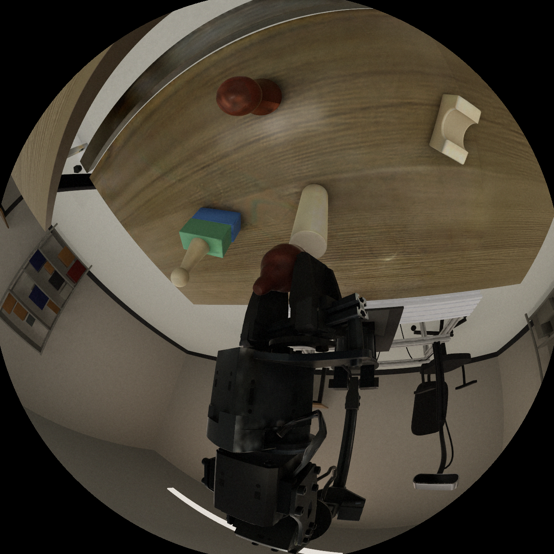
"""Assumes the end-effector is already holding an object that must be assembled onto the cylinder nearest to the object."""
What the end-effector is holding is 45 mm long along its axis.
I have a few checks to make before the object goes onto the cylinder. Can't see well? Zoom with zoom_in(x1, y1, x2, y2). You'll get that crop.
zoom_in(220, 210, 350, 340)
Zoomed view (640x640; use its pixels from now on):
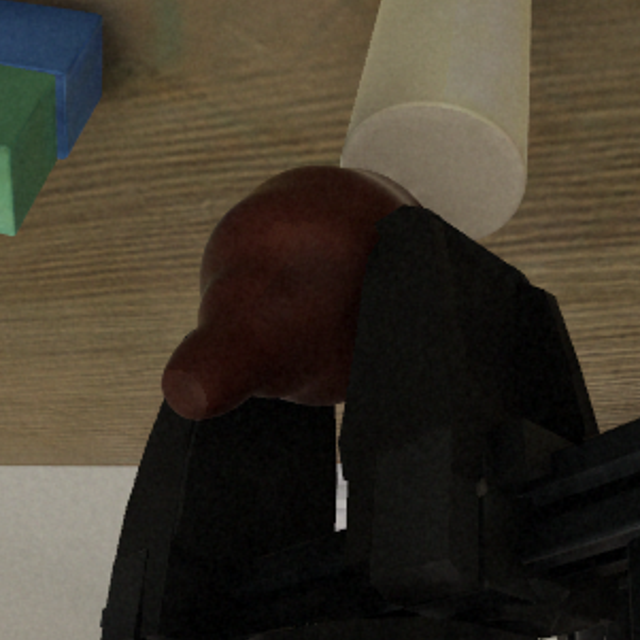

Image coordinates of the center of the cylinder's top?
x=432, y=181

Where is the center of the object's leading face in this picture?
x=364, y=248

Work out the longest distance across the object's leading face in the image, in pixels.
175 px

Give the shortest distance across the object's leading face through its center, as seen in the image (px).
140 px

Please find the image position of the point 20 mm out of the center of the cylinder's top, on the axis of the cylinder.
x=418, y=273

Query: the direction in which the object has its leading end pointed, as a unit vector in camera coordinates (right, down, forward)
[0.53, -0.44, 0.73]

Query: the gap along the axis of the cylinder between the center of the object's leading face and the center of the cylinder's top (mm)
13.8 mm

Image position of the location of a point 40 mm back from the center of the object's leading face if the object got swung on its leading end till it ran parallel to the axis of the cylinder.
x=314, y=477

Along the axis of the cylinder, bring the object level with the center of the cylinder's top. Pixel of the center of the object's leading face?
x=377, y=188

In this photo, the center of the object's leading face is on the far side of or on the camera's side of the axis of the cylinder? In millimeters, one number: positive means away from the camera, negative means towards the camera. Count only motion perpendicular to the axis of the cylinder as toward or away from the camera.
3.4

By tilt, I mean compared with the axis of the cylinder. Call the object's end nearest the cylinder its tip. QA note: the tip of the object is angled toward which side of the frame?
Right

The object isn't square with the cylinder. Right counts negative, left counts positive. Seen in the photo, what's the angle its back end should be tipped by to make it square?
-21°

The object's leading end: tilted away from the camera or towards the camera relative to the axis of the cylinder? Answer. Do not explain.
Away

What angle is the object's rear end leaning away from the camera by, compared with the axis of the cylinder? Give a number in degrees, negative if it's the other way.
-17
